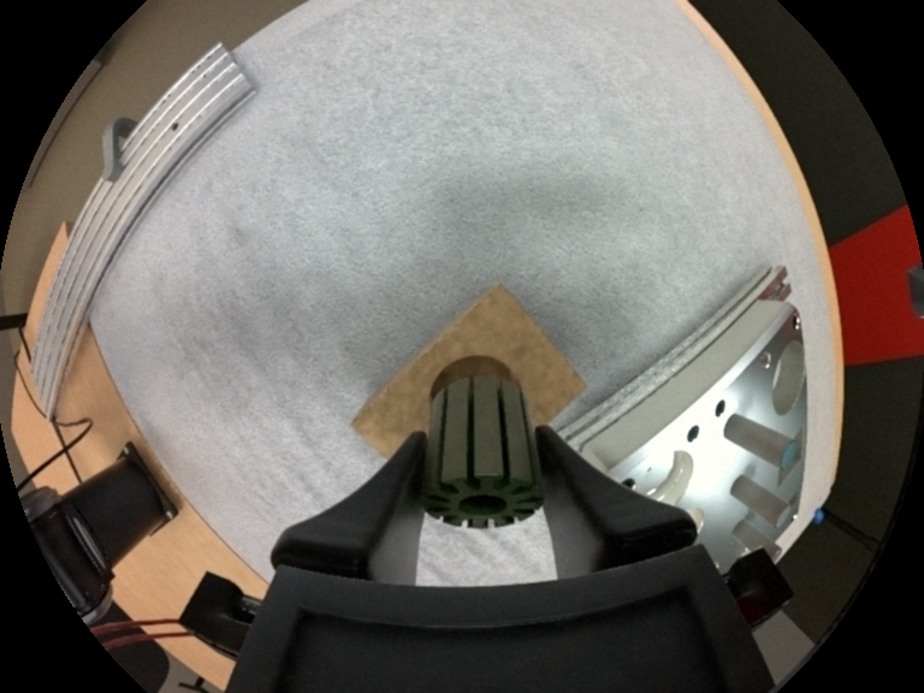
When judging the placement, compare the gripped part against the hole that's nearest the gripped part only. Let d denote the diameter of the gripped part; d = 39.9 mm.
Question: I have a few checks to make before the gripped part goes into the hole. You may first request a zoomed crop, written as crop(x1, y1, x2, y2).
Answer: crop(350, 320, 580, 550)
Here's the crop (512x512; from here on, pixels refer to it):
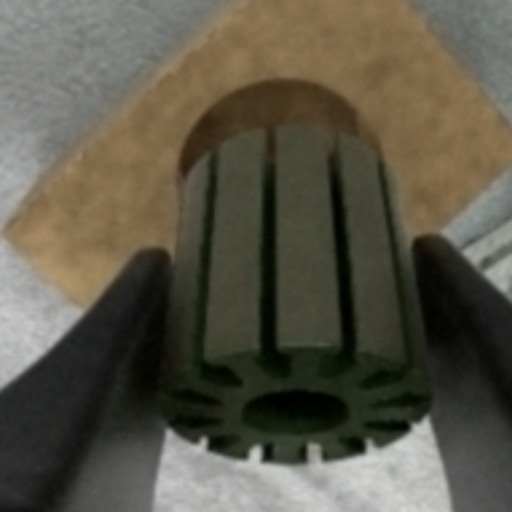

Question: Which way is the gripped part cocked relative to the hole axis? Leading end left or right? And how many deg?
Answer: Right, 13 degrees

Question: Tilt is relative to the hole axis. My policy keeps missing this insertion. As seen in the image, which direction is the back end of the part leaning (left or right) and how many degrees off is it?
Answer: Left, 13 degrees

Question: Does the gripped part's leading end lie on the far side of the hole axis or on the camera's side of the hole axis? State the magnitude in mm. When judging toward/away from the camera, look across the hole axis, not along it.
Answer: Camera's side, 2 mm

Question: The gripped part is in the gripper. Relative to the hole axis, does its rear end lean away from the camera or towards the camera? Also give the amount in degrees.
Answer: Away, 24 degrees

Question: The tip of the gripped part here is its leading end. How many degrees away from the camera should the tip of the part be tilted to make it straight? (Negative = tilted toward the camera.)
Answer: 24°
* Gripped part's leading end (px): [290, 206]
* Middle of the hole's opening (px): [282, 183]
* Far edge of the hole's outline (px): [314, 272]
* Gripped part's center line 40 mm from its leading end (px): [295, 400]
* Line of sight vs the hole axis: 19 degrees
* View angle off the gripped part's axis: 47 degrees
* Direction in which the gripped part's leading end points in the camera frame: [0.02, -0.57, 0.82]
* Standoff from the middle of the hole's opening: 19 mm
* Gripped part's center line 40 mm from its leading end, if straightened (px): [328, 308]
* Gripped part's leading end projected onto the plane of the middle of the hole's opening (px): [279, 175]
